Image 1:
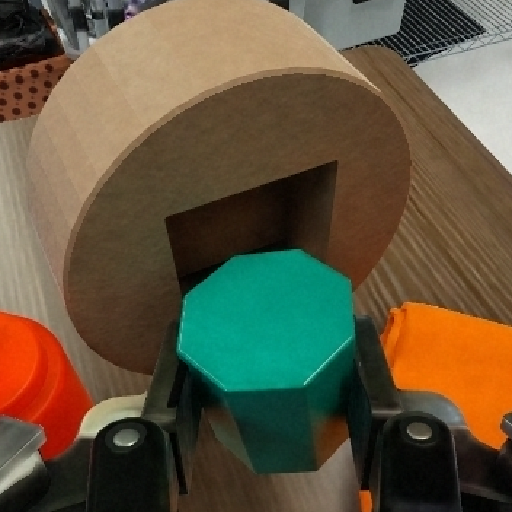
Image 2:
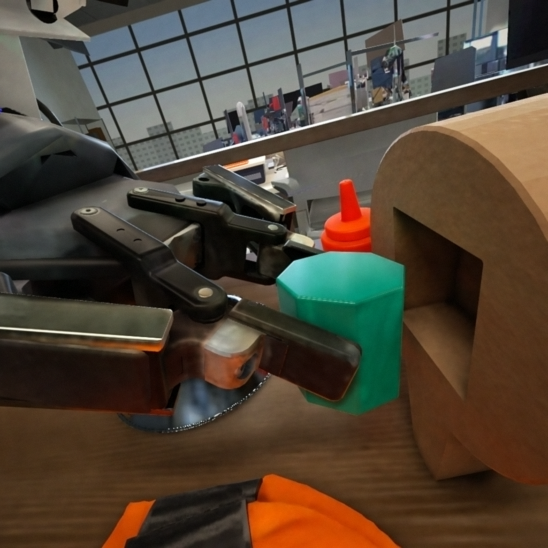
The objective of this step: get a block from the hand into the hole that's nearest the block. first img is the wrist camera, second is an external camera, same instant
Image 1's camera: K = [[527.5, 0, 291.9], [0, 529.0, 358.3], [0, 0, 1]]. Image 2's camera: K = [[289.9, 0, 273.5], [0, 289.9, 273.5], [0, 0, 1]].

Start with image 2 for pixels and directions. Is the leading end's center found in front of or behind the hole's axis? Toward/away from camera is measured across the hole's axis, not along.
behind
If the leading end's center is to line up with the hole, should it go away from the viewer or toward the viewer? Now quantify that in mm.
toward, 6.7 mm
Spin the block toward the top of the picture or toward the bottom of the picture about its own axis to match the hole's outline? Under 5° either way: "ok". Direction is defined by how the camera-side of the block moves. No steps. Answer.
down
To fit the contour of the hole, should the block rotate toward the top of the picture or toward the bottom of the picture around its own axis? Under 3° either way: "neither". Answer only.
down
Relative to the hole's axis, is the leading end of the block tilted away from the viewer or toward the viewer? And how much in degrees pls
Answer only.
toward, 18°
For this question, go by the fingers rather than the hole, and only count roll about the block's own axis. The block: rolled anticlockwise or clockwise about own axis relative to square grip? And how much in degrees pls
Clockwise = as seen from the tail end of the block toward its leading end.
anticlockwise, 7°
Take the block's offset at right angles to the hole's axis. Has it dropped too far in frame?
Yes
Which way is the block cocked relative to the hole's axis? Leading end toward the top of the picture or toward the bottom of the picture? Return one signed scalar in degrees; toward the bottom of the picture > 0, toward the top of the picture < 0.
+20
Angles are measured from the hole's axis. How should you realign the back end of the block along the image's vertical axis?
Tilt it down
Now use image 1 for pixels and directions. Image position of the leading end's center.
(276, 307)
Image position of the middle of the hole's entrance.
(258, 259)
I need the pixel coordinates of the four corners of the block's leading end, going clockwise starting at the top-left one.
(227, 255), (305, 246), (316, 349), (254, 355)
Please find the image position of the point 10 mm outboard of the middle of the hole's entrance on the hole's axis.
(276, 286)
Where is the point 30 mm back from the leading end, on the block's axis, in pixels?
(280, 406)
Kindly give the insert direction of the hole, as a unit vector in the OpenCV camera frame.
[-0.48, -0.75, 0.46]
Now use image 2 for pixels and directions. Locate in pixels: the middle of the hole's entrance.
(426, 295)
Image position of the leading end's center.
(401, 332)
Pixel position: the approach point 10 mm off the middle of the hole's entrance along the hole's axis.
(392, 303)
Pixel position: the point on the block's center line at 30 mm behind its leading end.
(310, 321)
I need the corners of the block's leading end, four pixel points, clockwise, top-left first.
(405, 263), (404, 289), (398, 402), (400, 363)
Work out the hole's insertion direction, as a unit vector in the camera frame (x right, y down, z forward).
[0.97, -0.24, -0.05]
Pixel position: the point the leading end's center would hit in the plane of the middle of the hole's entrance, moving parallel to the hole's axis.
(427, 327)
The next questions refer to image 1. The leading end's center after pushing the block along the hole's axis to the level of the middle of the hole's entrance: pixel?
(262, 286)
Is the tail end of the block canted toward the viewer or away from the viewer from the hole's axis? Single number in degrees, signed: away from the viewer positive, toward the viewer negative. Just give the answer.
-13
